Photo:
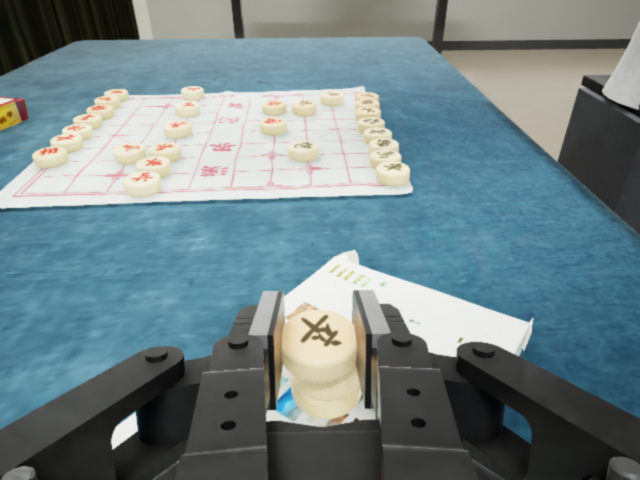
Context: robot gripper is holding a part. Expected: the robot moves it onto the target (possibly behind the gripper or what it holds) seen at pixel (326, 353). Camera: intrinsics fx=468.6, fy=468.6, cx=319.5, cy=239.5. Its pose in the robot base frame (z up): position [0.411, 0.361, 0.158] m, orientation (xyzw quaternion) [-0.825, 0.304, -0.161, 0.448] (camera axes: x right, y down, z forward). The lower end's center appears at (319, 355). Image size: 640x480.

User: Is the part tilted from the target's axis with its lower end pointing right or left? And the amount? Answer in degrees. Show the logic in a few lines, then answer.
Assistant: Lower end at (319, 355)
10 mm back along its center line: (318, 332)
If it were straight, that would be at (318, 333)
The difference has a component of 0.1 px right
At about 3.12 px/mm, that's 0.1 / 3.12 = 0.0 mm
Its upper end leans asin(0.0 / 10) = 0° that way
=> 0 degrees
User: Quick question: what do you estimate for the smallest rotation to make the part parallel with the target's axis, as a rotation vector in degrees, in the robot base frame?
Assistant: [1, -1, 0]
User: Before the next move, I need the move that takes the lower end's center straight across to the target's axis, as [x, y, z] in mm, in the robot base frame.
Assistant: [3.8, 0.6, 0.0]
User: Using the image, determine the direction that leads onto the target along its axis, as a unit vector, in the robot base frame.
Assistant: [0.00, 0.00, -1.00]
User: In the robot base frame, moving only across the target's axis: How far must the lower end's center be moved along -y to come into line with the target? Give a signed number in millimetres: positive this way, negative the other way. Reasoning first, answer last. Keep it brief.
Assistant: Move right ≈ 2.6 mm, along [0.76, -0.65, 0.00]
Move to the far side ≈ 2.9 mm, along [0.65, 0.76, 0.00]
y: 2.6 × -0.65 + 2.9 × 0.76 = 0.5 mm
=> -0.5
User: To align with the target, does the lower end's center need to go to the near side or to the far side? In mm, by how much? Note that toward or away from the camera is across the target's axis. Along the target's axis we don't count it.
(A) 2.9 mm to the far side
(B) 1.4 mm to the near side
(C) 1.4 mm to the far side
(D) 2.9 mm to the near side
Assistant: A
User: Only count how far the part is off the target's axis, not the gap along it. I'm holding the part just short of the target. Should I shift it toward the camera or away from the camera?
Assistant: I should shift it away from the camera.
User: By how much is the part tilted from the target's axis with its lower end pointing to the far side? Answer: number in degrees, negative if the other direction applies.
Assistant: -1
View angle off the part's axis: 44 degrees
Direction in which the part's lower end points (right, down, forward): [0.00, 0.85, 0.53]
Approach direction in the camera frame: [0.01, 0.84, 0.55]
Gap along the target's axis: 2.2 mm
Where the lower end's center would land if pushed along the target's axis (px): (319, 359)
